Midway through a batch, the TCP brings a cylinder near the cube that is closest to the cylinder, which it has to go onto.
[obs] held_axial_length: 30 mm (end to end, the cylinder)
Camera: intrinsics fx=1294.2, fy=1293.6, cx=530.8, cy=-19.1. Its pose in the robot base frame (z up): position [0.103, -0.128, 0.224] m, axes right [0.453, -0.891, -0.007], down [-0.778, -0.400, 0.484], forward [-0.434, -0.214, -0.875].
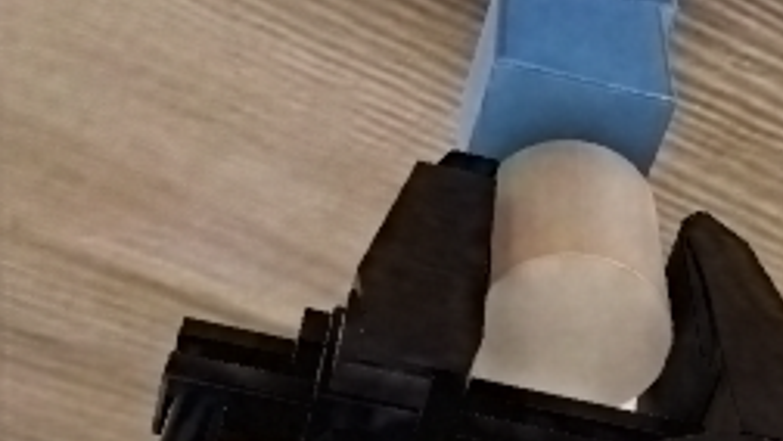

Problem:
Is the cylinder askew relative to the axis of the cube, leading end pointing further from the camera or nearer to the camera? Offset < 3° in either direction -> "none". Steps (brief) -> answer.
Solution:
If it were straight, the cylinder would be seen about 39° from end-on
It's seen about 35° from end-on
Its back end leans 39 - 35 = 4° nearer to the camera, so its leading end points further from the camera
=> Further
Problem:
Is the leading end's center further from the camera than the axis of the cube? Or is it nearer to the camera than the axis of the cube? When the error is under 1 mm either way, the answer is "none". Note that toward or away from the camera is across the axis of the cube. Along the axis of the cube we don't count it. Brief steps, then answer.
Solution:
Leading end at [565, 215], cube at [562, 153]
Gap along the axis ≈ 1.8 mm
Pushed straight on, it lands at [565, 208]
Its miss has a component of 54.6 px further from the camera
Scale that way ≈ 5.02 px/mm
Offset = 54.6 / 5.02 = 10.9 mm
=> Further
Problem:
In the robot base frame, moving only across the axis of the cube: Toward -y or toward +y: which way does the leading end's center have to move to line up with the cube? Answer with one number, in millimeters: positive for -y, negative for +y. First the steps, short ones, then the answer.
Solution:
Move to the right ≈ -0.2 mm, along [0.48, -0.88, 0.00]
Move further from the camera ≈ -10.9 mm, along [-0.88, -0.48, 0.00]
y: -0.2 × -0.88 + -10.9 × -0.48 = 5.4 mm
=> -5.4
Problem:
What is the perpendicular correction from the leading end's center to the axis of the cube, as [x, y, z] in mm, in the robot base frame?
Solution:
[9.4, 5.4, 0.0]
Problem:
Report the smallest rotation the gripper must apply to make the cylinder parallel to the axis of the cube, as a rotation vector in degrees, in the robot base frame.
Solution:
[2, -4, 0]
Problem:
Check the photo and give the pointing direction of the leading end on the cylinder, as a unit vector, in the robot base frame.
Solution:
[-0.07, -0.03, -1.00]
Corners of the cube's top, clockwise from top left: [495, 57], [681, 102], [624, 241], [449, 202]
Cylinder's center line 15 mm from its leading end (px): [567, 273]
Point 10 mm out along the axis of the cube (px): [563, 193]
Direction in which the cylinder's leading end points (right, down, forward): [0.00, -0.42, 0.91]
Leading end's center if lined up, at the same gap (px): [562, 160]
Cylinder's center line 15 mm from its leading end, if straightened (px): [567, 279]
